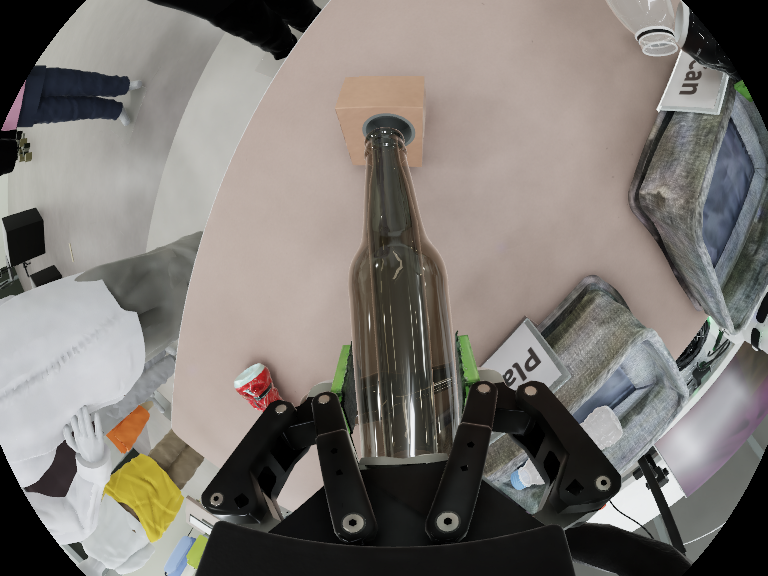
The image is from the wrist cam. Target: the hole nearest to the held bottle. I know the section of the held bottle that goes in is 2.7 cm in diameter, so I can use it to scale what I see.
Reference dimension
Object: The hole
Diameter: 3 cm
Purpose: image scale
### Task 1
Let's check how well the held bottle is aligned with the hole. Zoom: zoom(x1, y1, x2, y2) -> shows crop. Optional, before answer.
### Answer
zoom(280, 70, 510, 300)
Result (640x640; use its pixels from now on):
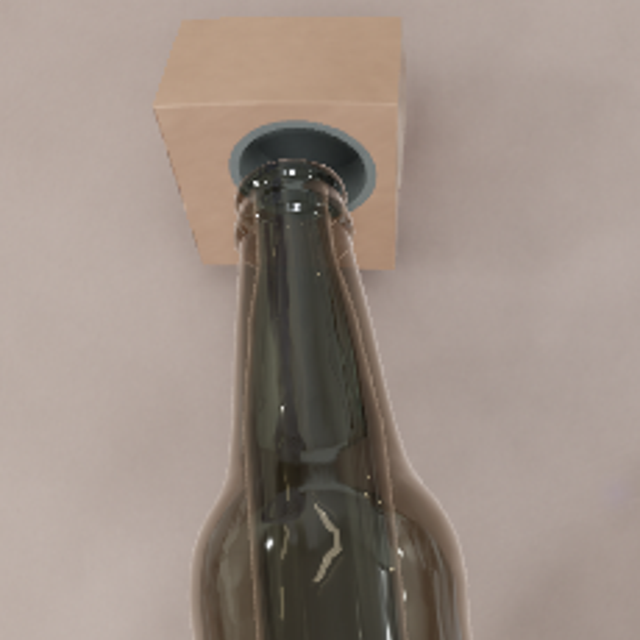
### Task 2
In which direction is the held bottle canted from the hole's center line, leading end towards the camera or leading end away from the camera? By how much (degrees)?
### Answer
2° towards
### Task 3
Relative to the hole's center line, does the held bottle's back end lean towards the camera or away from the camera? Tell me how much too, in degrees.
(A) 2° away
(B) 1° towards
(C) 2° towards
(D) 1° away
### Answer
A
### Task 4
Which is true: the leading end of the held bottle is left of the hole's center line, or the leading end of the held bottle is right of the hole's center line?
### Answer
Left
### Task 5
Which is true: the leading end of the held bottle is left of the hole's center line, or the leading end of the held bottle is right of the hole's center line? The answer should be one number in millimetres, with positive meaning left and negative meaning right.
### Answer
2.4
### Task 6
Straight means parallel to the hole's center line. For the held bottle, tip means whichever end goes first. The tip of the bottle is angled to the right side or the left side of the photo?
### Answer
It is angled to the left side.
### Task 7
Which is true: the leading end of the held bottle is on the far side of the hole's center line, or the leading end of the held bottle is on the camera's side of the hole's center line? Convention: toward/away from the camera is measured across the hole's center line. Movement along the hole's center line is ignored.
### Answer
Far side
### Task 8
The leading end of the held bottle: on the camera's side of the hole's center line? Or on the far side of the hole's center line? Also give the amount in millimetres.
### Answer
2.4 mm to the far side
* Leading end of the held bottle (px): (289, 191)
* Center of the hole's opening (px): (302, 173)
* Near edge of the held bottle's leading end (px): (294, 155)
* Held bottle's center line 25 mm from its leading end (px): (298, 276)
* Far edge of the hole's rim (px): (295, 213)
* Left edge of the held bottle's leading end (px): (234, 191)
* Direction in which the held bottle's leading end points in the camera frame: [-0.08, -0.98, 0.18]
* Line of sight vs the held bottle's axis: 50°
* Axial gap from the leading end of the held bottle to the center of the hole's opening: 4.4 mm
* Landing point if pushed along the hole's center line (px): (291, 178)
